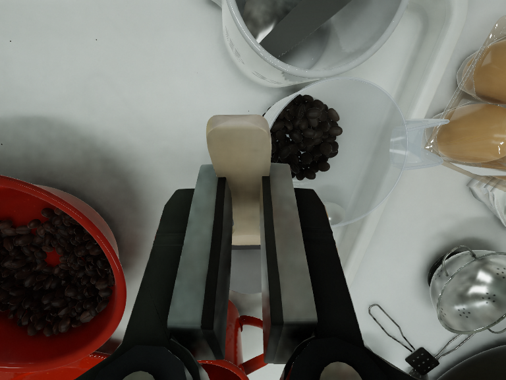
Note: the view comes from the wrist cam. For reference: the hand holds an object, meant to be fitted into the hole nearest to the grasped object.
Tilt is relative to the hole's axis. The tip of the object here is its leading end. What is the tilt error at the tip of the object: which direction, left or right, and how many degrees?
Left, 3°
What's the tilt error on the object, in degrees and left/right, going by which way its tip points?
3° left
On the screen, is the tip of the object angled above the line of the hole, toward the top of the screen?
No
